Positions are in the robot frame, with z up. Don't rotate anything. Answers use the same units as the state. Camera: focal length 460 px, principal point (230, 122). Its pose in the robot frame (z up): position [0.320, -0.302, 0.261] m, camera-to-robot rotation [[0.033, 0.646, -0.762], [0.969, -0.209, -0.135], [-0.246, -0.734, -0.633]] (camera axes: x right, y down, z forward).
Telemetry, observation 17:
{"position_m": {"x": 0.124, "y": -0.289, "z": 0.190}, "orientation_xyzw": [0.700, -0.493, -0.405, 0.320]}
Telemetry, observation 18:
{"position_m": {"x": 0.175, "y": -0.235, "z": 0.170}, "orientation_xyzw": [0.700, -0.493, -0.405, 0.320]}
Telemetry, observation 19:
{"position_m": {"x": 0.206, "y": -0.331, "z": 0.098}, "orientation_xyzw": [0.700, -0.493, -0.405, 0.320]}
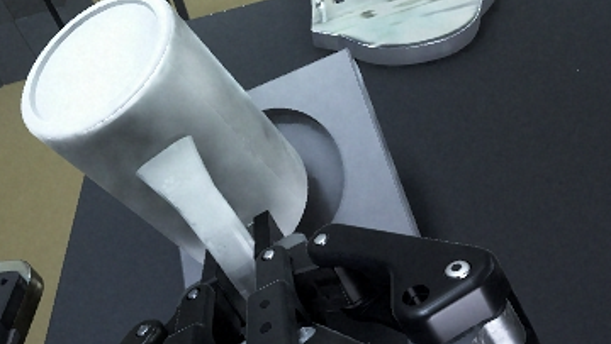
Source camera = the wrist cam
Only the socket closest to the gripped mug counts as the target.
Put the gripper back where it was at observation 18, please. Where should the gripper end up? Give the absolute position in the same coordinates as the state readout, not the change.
{"x": 0.175, "y": -0.235, "z": 0.170}
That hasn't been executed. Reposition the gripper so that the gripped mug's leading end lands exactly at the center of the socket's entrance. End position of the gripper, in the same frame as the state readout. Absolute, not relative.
{"x": 0.197, "y": -0.312, "z": 0.096}
